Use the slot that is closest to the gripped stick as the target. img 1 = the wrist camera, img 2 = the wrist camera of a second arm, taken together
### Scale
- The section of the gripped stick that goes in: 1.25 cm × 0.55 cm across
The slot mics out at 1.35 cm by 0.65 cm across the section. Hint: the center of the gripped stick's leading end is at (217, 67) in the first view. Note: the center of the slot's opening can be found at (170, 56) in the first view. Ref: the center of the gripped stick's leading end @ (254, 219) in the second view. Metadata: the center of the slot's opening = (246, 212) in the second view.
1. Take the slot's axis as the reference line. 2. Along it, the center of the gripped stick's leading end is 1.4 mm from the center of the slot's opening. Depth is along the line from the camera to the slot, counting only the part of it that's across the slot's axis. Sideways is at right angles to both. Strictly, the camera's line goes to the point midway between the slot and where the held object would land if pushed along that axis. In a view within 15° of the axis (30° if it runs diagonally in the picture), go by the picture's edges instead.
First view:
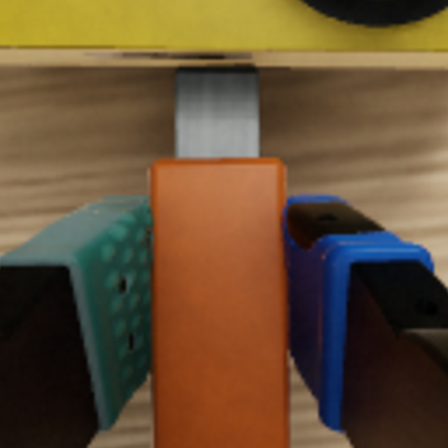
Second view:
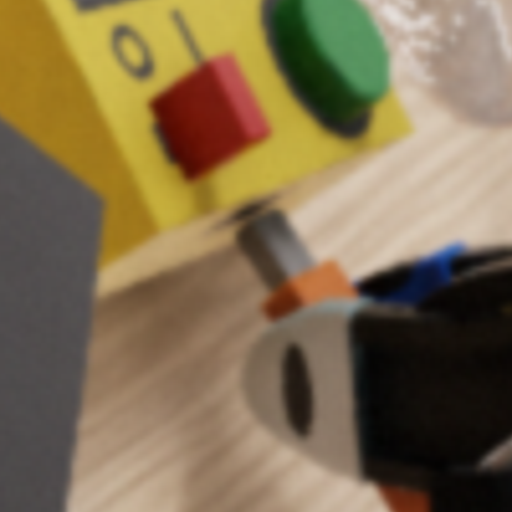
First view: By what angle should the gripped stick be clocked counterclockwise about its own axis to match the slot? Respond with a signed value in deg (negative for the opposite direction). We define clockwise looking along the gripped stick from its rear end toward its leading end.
-1

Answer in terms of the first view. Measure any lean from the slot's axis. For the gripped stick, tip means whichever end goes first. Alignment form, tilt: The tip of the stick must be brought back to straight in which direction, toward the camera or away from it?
The tip must be brought back 10° toward the camera.

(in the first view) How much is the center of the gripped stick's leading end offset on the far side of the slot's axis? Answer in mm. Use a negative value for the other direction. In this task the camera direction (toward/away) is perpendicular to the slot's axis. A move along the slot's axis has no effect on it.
3

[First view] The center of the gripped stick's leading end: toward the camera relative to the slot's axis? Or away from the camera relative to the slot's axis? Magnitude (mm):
3 mm away

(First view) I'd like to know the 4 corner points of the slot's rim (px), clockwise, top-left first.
(114, 54), (219, 54), (221, 57), (124, 57)

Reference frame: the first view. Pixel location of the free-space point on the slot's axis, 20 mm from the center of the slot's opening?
(171, 192)

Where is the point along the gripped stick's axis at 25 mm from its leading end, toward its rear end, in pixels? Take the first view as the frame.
(219, 233)

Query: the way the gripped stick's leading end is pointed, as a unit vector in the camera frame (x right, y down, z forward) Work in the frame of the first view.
[-0.01, -1.00, 0.02]

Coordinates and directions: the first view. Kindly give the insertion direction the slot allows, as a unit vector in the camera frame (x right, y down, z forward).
[0.01, -0.99, -0.15]

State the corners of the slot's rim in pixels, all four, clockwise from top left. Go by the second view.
(213, 228), (243, 210), (279, 195), (250, 214)

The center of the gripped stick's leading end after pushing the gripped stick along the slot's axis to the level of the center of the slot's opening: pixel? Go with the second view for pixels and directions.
(251, 213)

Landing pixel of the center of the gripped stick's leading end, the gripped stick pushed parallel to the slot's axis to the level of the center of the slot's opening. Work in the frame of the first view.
(217, 57)

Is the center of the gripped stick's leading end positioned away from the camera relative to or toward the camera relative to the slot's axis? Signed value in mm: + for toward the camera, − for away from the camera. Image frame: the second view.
-7

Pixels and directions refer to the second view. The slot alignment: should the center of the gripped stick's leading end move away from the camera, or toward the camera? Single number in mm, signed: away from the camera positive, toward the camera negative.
-7
